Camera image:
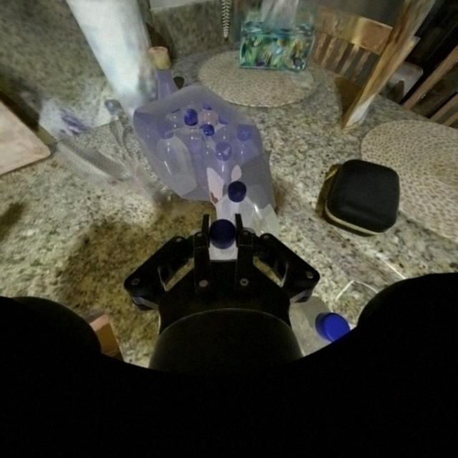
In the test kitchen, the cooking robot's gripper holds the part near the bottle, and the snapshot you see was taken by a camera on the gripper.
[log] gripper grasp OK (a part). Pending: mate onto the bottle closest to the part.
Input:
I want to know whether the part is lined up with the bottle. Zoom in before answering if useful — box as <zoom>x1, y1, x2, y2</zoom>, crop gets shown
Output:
<zoom>180, 200, 280, 300</zoom>
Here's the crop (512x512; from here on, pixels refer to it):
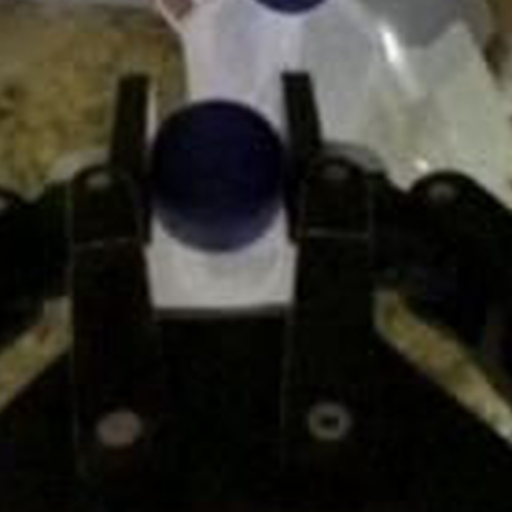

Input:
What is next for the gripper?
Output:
Swing the part's upper end 4 degrees towards the camera, pivoting on its lower end. Move the part 2.1 mm right. Then push it straight on.

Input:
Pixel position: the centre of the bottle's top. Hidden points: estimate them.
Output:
(227, 229)

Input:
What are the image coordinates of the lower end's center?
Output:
(217, 193)

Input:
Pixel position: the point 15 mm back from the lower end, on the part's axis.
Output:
(216, 162)

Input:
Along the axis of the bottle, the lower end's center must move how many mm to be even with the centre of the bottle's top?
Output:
Unclear from this far: roughly 9 to 31 mm. A closer look would help.

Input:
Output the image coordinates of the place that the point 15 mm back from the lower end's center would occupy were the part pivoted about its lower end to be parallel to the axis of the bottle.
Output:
(216, 167)

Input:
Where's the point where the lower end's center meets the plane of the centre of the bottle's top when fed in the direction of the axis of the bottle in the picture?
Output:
(219, 230)

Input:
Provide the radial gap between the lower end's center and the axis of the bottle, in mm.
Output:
2.1
